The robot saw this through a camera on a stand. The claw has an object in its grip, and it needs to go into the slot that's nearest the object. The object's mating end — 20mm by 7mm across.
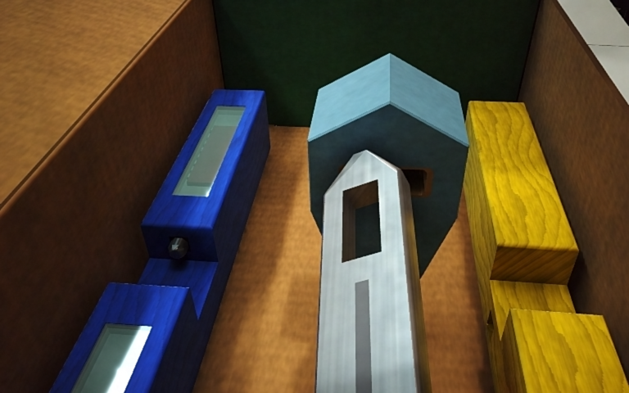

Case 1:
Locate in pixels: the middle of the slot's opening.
(384, 181)
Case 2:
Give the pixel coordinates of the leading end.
(365, 159)
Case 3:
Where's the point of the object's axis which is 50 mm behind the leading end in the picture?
(370, 333)
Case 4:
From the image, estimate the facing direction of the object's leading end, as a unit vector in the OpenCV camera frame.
[0.04, -0.71, 0.70]
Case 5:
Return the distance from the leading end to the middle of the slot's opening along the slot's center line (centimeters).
0.16 cm
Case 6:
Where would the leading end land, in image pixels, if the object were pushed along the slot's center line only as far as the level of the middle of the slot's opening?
(365, 156)
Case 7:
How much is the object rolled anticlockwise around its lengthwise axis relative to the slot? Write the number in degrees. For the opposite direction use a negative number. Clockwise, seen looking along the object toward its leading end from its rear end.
26
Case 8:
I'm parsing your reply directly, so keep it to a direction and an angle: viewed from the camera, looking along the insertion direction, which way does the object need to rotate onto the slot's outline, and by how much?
clockwise 26°
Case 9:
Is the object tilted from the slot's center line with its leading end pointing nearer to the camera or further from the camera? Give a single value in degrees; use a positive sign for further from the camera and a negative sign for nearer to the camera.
-8
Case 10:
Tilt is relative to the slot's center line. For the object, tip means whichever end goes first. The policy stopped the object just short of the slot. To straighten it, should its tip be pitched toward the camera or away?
Its tip should be pitched away from the camera.
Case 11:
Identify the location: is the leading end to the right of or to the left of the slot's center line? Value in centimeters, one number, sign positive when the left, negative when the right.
0.53
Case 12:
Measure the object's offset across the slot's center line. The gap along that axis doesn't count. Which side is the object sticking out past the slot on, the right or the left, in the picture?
left
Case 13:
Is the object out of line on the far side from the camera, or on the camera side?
On the camera side, 7.6 mm.
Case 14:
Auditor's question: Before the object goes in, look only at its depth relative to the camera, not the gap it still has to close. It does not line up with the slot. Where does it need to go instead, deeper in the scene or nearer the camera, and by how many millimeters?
Deeper in the scene, 7.6 mm
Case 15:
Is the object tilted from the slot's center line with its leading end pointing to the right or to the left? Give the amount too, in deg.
Left, 3 degrees
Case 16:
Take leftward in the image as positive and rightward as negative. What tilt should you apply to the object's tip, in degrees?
-3°
